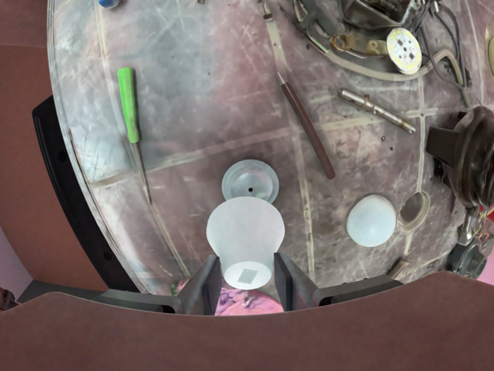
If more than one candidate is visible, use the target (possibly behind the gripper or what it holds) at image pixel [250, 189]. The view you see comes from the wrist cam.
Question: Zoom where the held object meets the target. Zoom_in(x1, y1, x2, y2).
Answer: zoom_in(160, 140, 350, 330)
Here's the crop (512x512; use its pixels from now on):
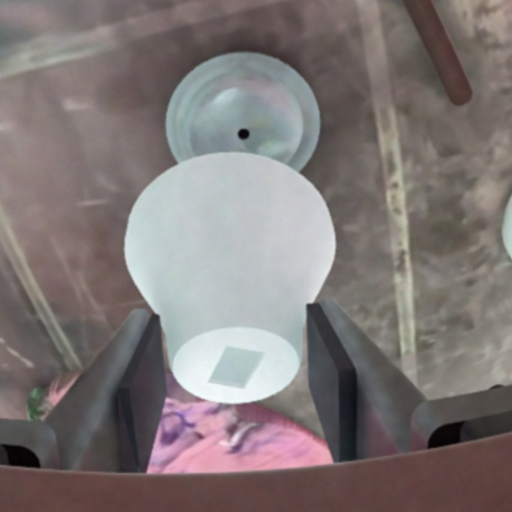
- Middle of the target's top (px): (243, 134)
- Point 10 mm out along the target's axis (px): (244, 148)
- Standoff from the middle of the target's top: 30.9 mm
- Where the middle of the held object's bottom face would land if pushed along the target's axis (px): (229, 184)
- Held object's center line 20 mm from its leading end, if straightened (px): (230, 281)
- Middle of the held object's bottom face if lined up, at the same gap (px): (246, 181)
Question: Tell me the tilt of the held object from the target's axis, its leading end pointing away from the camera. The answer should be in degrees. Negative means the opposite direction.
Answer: -4.6
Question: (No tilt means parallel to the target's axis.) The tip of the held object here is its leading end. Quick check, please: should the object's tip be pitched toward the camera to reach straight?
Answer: No
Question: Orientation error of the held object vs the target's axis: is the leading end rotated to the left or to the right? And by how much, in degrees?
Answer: 1.1° left
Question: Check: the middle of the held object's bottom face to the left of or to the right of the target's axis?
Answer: Left
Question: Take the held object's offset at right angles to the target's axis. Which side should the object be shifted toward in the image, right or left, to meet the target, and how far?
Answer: Right, 5.4 mm
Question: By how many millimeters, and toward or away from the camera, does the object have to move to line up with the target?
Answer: 18.0 mm toward the camera.
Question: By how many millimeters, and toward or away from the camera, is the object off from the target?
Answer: 18.0 mm away from the camera.
